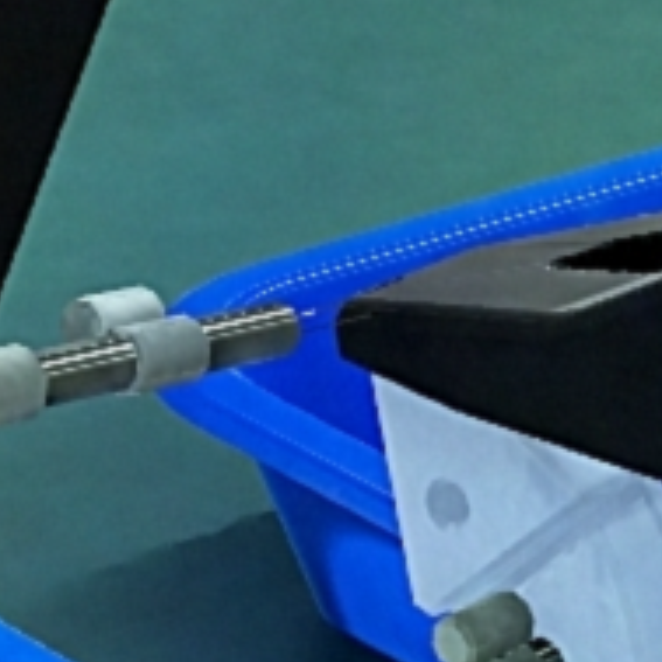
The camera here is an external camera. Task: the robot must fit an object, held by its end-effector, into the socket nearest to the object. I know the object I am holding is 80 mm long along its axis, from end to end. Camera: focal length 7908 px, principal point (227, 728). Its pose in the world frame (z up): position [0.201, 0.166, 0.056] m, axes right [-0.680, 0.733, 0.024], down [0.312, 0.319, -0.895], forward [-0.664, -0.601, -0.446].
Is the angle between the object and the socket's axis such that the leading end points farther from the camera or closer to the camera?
Farther

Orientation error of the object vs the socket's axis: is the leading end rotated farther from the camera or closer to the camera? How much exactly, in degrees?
Farther, 3.0°

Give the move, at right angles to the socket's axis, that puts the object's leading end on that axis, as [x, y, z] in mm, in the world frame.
[0.0, 4.8, -12.9]

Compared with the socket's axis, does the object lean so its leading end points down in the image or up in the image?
Down

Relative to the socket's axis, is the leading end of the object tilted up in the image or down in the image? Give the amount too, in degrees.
Down, 7.3°

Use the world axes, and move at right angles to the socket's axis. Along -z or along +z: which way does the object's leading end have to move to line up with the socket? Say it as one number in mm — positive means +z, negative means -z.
-12.9

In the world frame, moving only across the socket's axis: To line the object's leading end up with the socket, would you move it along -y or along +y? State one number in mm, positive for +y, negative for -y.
4.8

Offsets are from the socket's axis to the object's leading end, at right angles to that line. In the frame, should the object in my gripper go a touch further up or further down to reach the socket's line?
down

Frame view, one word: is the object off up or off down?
up

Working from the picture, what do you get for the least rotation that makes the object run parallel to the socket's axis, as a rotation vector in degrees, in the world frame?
[0, 8, 2]
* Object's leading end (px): (398, 293)
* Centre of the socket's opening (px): (450, 505)
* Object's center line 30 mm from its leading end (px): (57, 364)
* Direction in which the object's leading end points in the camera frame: [0.69, -0.18, 0.70]
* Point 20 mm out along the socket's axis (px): (233, 600)

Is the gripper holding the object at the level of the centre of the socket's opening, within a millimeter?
Yes
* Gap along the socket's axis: 0.1 mm
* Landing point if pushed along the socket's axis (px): (400, 293)
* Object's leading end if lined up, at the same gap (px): (449, 505)
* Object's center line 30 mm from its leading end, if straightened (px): (63, 431)
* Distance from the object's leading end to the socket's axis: 13.8 mm
